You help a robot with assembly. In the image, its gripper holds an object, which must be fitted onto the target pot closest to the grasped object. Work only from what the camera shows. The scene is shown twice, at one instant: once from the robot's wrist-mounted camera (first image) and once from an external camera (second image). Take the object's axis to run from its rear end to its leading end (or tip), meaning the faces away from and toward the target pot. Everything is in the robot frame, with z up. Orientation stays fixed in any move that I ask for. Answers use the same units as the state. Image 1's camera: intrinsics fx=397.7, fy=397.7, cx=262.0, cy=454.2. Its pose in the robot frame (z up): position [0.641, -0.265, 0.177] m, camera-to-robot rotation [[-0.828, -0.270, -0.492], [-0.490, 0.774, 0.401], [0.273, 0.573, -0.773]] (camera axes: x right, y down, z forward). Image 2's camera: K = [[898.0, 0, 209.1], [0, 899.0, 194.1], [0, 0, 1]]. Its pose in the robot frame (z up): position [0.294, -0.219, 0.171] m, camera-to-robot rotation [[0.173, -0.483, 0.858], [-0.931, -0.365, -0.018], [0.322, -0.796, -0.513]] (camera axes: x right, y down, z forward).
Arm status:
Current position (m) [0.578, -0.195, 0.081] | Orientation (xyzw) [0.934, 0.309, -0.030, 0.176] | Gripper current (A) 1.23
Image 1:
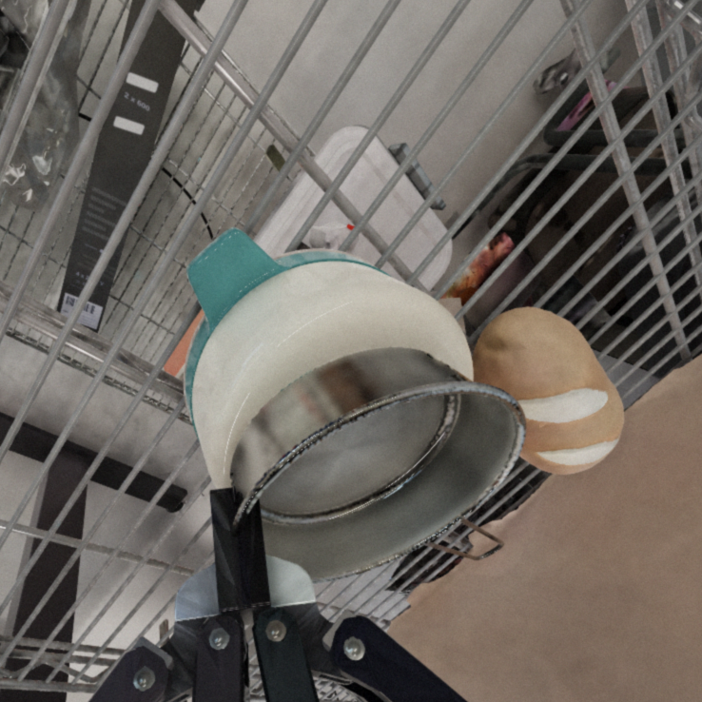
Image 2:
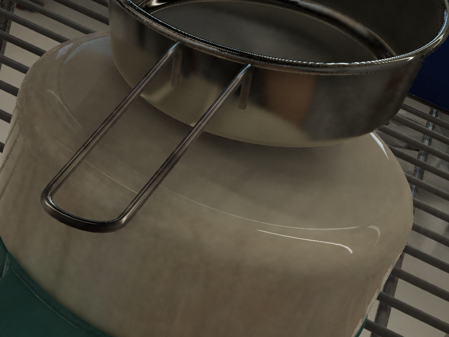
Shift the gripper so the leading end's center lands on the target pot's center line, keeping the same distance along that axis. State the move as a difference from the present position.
[-0.014, 0.001, 0.000]
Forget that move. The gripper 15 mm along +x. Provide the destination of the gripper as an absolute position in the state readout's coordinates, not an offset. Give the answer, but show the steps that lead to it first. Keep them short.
Now at [0.578, -0.195, 0.081]
Move by [0.015, 0.000, 0.000]
x: 0.578 + 0.015 = 0.593
y: -0.195 + 0.000 = -0.195
z: 0.081 + 0.000 = 0.081
So: [0.593, -0.195, 0.081]
